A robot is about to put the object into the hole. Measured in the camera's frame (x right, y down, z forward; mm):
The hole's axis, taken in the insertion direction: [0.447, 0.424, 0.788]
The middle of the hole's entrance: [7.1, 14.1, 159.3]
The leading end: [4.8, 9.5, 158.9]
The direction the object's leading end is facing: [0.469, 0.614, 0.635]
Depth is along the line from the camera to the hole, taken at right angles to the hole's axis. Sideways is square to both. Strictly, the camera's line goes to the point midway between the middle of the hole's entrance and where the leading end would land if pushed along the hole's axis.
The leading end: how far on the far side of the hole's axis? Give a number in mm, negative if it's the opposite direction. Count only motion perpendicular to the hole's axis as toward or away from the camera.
3.5

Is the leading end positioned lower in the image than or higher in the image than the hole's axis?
Higher

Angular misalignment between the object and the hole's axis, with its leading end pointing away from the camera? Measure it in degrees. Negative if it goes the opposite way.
-11.8

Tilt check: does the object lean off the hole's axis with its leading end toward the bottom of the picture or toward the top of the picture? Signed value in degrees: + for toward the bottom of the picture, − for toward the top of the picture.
7.6
